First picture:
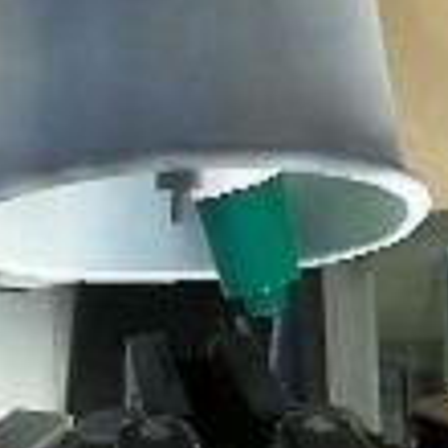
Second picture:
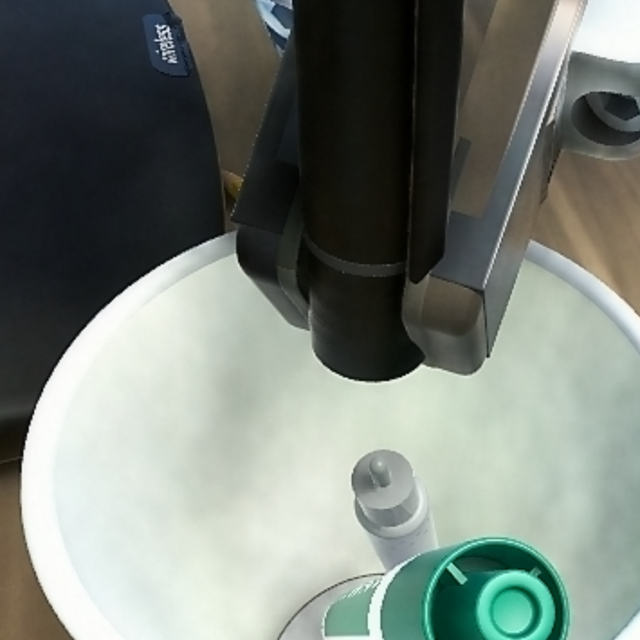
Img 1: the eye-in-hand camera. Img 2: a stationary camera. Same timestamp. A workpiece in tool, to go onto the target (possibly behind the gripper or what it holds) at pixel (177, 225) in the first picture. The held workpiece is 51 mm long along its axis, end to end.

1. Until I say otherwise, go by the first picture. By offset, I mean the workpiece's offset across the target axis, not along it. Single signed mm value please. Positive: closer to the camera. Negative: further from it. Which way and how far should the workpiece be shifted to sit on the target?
3.1

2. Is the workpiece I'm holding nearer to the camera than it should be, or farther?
It's farther than it should be.

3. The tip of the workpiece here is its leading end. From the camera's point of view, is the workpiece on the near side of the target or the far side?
The far side.
